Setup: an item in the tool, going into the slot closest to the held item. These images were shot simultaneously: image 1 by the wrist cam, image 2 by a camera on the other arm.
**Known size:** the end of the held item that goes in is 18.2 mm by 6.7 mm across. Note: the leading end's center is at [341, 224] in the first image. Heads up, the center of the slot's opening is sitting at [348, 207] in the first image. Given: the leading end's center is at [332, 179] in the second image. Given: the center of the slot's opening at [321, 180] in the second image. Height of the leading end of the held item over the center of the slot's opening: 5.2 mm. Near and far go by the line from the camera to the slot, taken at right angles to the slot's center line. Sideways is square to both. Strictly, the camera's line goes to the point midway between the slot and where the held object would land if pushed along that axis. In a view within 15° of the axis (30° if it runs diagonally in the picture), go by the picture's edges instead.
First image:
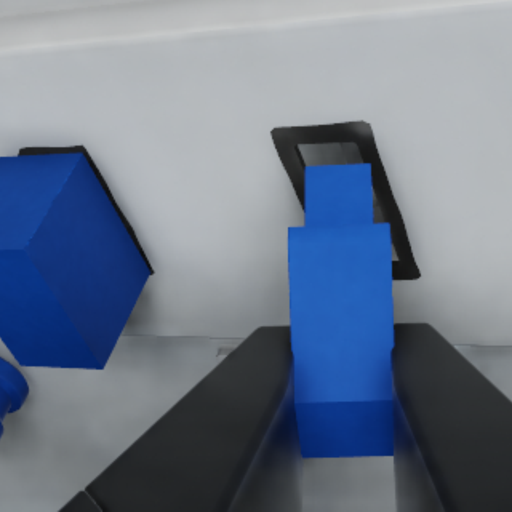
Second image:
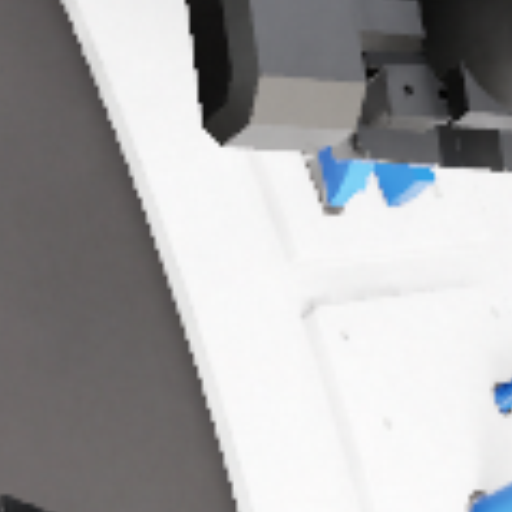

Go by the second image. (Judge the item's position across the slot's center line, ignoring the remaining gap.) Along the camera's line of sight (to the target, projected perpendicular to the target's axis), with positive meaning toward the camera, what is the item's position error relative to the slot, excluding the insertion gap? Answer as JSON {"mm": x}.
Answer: {"mm": 2.0}
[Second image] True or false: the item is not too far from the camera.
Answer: True
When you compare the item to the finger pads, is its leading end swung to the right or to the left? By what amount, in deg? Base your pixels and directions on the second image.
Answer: Can't tell exactly from this view: probably between 15.0 degrees left and 23.0 degrees right. A closer look or another angle would help.
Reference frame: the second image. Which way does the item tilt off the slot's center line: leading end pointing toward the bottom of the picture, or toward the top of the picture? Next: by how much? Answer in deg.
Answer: down, 9.9 degrees
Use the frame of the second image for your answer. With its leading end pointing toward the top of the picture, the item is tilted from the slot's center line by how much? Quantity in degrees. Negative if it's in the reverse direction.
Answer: -9.9
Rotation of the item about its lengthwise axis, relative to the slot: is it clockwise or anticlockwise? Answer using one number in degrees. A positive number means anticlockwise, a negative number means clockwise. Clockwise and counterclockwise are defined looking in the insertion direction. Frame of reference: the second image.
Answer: -14.5
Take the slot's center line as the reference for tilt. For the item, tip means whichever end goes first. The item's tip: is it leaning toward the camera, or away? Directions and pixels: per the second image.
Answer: away
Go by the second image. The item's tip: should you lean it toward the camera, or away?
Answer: toward
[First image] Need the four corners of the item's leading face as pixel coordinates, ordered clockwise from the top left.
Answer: [304, 166], [370, 163], [374, 277], [315, 279]
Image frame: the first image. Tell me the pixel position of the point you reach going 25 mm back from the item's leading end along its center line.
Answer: [346, 423]
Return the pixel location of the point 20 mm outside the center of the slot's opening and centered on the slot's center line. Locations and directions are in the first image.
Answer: [299, 345]
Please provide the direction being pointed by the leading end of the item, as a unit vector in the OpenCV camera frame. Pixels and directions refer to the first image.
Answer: [0.01, -0.74, 0.67]
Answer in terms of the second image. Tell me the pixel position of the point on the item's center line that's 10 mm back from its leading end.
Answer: [344, 162]
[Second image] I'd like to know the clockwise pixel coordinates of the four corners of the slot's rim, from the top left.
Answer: [304, 152], [317, 152], [339, 207], [325, 208]
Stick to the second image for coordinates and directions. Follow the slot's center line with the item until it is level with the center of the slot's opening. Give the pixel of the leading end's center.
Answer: [322, 187]
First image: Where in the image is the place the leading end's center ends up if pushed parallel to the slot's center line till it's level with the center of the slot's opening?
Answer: [353, 191]
